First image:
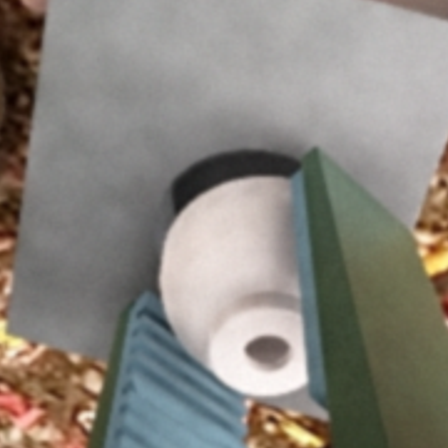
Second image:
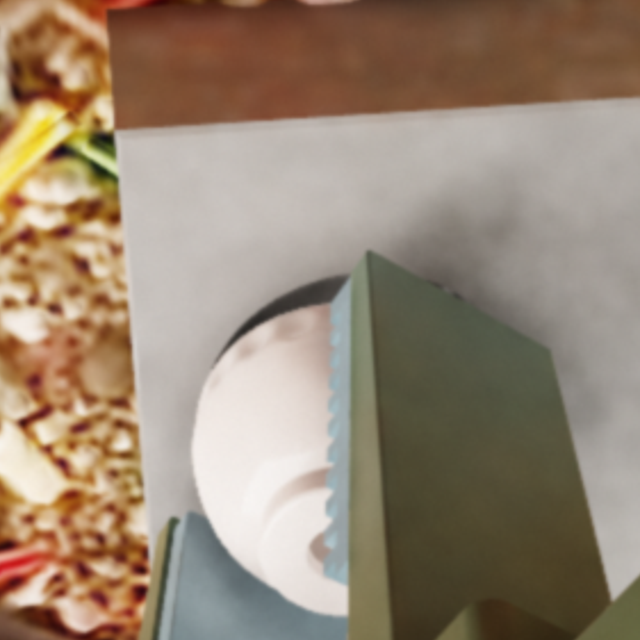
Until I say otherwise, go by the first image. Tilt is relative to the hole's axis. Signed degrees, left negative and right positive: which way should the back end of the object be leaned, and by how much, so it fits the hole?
-9°
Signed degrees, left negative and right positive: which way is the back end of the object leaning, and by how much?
+9°
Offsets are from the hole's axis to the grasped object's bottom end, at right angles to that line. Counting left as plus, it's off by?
-2 mm
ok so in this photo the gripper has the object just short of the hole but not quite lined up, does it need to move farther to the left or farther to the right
farther to the left
